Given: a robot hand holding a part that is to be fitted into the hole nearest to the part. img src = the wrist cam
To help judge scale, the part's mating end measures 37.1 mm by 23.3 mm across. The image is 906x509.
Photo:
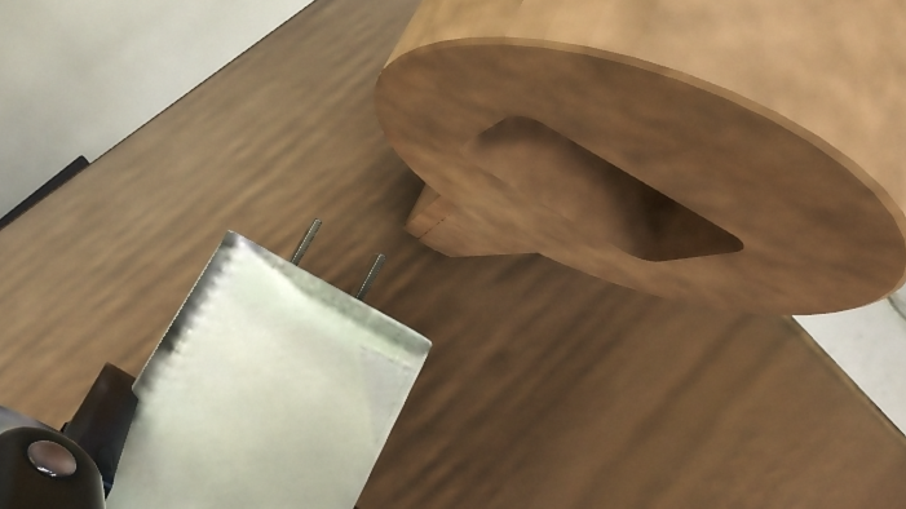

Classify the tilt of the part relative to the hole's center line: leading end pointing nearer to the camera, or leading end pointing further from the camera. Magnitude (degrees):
4.4° nearer

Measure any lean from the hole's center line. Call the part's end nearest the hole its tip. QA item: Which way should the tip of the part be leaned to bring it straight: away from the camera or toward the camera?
The tip should be leaned 4.4° away from the camera.

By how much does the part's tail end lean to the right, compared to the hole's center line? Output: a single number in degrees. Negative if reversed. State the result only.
-0.9

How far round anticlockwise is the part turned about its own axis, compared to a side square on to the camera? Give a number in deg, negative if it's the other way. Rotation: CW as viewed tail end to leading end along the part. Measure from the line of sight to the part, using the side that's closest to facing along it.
-7.2

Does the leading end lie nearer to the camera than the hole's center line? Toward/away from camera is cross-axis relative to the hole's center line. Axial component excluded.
No

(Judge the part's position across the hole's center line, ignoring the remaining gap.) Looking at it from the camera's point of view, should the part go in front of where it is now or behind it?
front

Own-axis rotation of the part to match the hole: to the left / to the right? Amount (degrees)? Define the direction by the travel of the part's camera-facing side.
1.3° right

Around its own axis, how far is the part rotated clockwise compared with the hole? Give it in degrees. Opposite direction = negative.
-1.3

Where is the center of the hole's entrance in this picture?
[587, 194]

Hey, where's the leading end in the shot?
[348, 237]

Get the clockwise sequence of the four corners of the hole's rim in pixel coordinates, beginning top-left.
[452, 151], [518, 109], [758, 249], [643, 263]

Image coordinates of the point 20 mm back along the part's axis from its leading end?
[291, 342]

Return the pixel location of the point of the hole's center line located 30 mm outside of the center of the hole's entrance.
[511, 372]

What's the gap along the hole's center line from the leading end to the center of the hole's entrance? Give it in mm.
21 mm

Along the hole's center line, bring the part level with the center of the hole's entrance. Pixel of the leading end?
[402, 136]
